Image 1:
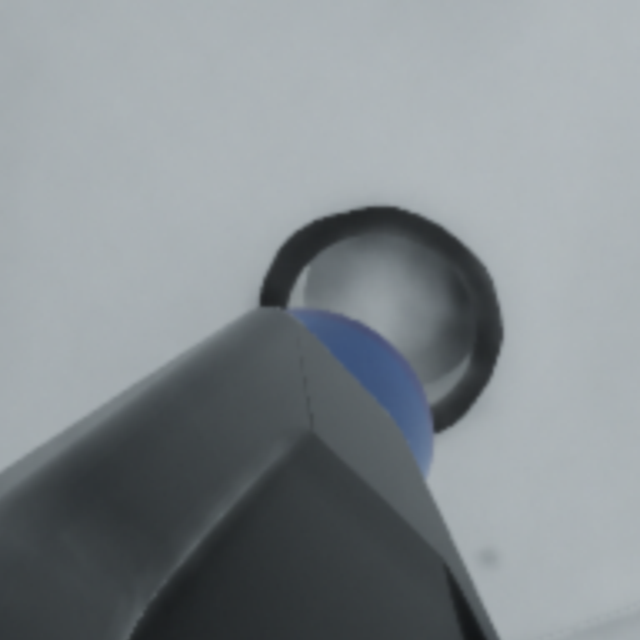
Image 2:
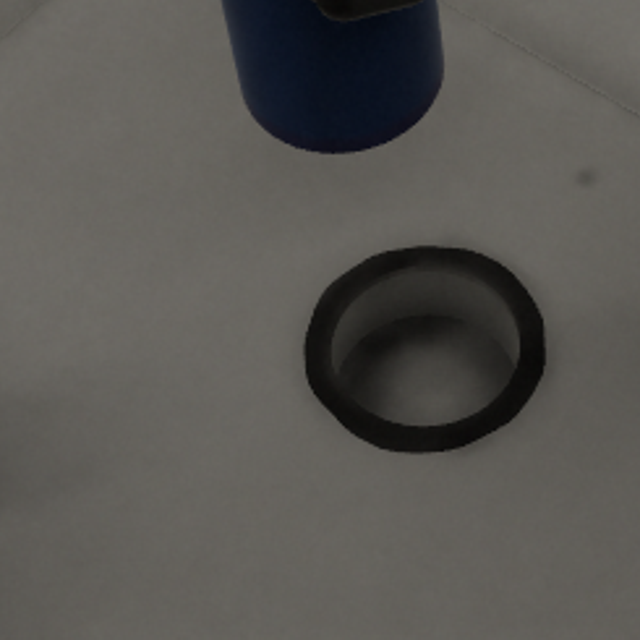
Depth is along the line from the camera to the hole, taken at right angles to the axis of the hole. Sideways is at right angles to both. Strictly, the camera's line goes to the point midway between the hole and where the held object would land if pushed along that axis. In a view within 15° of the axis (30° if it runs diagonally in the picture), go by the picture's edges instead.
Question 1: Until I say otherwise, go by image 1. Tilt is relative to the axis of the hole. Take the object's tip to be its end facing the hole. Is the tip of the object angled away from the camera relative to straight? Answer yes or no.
yes
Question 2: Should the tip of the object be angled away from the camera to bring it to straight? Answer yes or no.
no
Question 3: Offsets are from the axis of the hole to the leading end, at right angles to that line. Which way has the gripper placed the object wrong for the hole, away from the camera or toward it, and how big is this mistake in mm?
Toward the camera, 5.6 mm.
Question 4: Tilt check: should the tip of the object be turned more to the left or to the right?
left
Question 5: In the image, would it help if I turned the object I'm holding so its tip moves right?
No
